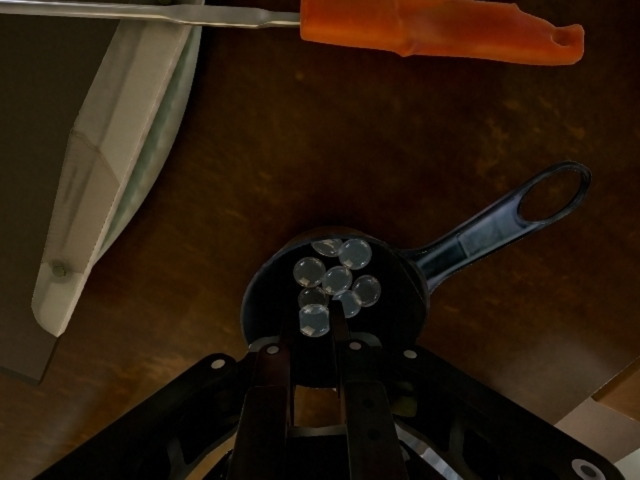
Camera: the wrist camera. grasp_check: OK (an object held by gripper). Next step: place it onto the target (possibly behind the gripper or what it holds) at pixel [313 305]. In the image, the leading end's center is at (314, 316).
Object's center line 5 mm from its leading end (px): (314, 322)
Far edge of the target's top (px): (314, 313)
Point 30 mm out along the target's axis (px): (315, 341)
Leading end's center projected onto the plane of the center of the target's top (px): (313, 298)
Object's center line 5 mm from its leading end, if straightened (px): (314, 322)
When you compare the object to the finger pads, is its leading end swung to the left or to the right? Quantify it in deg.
0.0°
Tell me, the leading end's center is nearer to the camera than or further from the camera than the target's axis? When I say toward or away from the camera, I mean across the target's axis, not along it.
Nearer
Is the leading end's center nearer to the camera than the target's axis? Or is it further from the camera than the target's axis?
Nearer
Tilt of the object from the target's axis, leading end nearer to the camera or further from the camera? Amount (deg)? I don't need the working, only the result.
0.8° further
